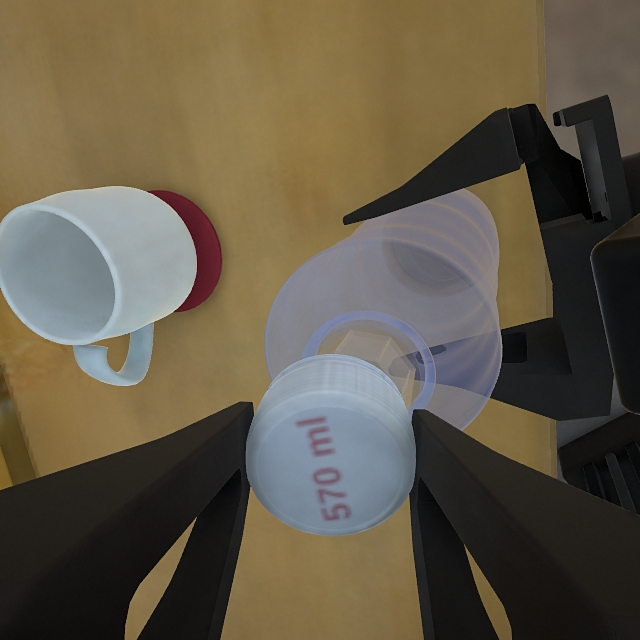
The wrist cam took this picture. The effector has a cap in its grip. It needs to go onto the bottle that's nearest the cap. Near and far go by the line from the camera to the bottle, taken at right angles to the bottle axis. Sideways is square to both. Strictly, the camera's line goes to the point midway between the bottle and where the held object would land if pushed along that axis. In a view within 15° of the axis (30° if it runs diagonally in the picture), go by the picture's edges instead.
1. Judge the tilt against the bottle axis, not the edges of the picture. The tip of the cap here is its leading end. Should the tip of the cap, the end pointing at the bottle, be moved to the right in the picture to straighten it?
Yes
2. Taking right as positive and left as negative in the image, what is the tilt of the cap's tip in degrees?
-13°
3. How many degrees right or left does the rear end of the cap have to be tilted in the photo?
13° left.
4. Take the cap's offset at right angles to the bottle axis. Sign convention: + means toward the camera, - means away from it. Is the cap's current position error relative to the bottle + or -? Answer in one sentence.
The error is +.
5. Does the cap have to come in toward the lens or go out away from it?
out
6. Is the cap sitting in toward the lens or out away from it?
in
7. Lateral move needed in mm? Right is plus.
1.9 mm
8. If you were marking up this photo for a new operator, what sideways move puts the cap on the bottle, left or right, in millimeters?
Right, 1.9 mm
